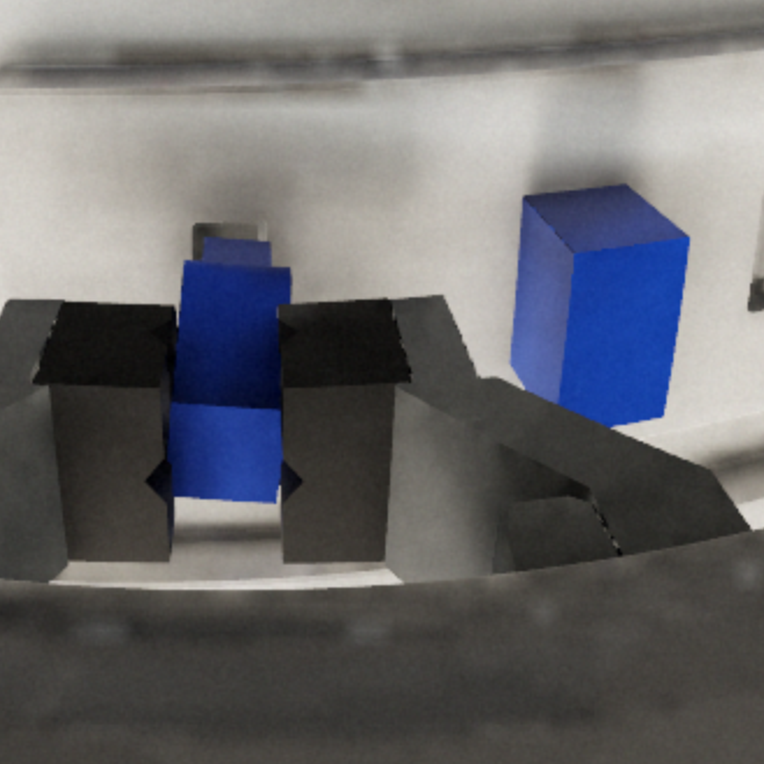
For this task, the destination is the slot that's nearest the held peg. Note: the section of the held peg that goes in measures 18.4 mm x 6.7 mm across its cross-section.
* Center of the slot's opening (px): (230, 305)
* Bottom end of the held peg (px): (230, 319)
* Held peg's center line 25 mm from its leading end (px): (225, 454)
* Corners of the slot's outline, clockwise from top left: (191, 223), (265, 220), (267, 380), (197, 383)
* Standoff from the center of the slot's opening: 3 mm
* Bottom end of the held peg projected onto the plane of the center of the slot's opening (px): (229, 306)
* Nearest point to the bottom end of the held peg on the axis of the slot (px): (231, 317)
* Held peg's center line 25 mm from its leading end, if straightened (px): (245, 458)
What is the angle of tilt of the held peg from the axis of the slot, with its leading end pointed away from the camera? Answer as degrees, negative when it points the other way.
1
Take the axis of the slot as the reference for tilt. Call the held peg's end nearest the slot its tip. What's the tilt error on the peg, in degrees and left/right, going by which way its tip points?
4° right
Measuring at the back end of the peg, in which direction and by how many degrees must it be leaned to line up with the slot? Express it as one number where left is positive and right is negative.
-4°
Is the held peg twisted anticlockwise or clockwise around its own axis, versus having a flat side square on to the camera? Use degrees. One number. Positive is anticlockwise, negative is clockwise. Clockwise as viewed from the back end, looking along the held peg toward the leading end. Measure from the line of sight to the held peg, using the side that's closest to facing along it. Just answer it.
-2
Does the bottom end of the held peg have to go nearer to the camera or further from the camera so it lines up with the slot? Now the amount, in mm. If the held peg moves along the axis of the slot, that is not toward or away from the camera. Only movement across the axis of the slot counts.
0 mm
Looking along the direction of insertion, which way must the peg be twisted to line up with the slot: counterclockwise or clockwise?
counterclockwise
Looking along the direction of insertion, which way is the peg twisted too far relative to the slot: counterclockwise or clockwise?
clockwise
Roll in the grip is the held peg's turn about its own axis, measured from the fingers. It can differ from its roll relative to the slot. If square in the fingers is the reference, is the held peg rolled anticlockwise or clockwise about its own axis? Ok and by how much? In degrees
Clockwise, 5°
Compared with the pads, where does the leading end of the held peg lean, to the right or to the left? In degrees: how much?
0°
